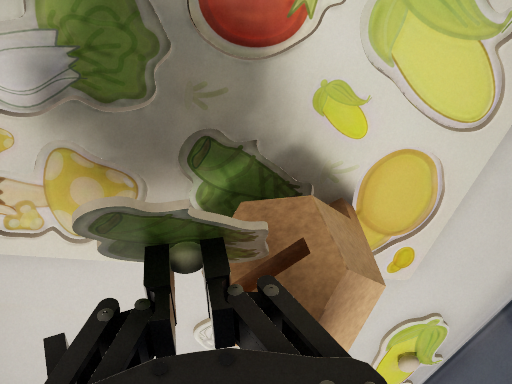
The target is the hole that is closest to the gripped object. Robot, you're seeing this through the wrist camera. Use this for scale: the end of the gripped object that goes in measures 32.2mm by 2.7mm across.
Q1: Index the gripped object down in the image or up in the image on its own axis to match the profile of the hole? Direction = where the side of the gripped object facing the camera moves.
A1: Up

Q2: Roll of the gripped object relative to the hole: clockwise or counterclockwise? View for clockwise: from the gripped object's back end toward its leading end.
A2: Clockwise

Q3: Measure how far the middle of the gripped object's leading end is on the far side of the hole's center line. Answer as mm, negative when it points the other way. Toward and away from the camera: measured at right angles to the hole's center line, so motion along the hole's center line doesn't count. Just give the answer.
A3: +2.1

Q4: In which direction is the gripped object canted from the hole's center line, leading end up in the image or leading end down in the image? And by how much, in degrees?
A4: 4° up

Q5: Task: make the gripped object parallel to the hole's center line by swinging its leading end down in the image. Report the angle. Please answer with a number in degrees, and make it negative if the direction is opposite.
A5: +4

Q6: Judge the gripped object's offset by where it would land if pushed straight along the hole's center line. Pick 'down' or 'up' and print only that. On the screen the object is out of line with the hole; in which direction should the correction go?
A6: down
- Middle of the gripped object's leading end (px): (259, 255)
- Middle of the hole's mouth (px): (267, 270)
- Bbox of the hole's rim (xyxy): [228, 236, 310, 302]
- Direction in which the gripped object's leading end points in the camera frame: [0.56, 0.23, 0.79]

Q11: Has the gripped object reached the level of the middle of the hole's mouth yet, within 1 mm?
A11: No
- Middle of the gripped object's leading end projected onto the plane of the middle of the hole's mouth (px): (267, 258)
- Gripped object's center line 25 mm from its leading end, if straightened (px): (219, 240)
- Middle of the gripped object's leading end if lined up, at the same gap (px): (260, 267)
